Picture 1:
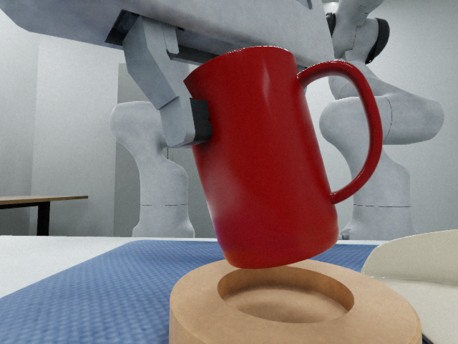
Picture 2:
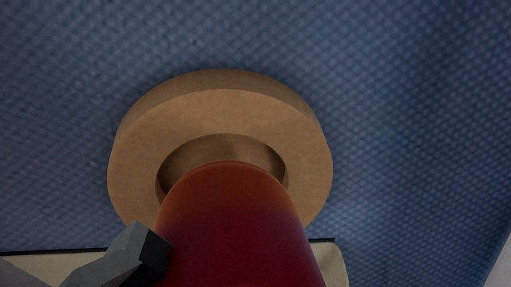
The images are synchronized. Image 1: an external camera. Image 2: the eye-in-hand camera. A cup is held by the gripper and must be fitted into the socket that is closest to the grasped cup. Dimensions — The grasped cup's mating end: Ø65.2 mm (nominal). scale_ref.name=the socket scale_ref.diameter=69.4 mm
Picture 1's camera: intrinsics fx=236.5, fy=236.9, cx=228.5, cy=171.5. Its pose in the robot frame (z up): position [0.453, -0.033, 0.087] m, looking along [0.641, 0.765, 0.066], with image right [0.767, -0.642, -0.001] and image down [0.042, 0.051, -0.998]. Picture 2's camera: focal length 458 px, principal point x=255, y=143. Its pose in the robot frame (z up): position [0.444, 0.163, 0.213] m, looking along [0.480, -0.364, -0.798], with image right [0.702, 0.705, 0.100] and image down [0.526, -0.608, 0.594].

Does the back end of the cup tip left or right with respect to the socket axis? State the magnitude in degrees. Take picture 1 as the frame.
left, 15°
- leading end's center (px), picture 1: x=280, y=246
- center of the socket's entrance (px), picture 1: x=281, y=286
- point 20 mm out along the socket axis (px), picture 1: x=281, y=248
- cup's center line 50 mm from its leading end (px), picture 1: x=256, y=159
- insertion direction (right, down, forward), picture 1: [0.00, 1.00, -0.07]
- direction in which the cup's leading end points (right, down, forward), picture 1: [0.26, 0.96, -0.08]
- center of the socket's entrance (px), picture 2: x=223, y=187
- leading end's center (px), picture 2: x=227, y=215
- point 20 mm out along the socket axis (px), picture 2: x=224, y=215
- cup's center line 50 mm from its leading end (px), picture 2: x=231, y=282
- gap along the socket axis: 20.8 mm
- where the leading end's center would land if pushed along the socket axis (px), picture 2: x=225, y=187
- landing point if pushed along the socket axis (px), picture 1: x=281, y=285
